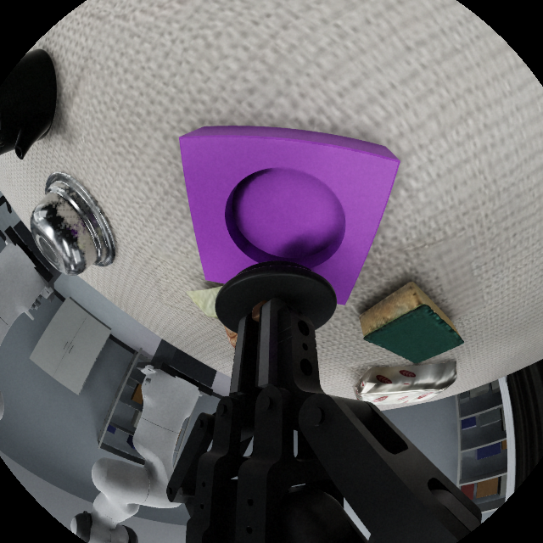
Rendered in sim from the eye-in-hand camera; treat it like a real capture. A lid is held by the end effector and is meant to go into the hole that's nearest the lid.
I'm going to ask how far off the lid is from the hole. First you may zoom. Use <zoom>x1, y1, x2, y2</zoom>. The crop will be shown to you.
<zoom>150, 170, 400, 420</zoom>
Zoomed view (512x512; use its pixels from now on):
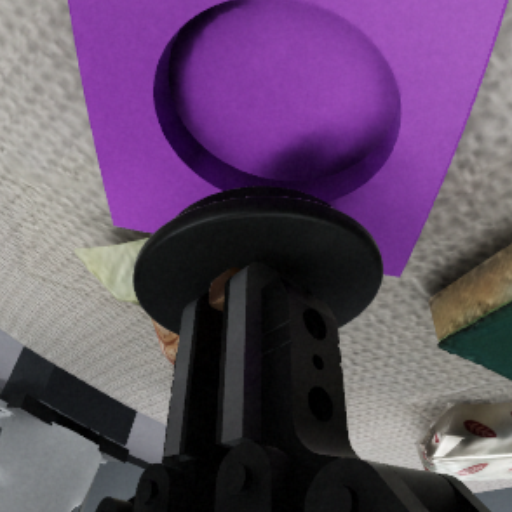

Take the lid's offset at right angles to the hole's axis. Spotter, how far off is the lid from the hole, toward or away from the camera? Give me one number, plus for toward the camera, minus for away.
-26.3 mm

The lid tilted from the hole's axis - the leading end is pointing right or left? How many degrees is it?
13.6° left

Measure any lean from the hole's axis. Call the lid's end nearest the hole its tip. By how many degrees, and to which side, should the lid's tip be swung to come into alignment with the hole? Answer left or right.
13.6 degrees, right
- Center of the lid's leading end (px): (256, 253)
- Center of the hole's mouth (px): (273, 116)
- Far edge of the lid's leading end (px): (242, 303)
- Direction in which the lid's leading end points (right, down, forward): [-0.04, -0.73, 0.68]
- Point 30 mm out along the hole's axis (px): (249, 198)
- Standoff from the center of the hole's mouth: 22.1 mm
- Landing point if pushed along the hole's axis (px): (271, 194)
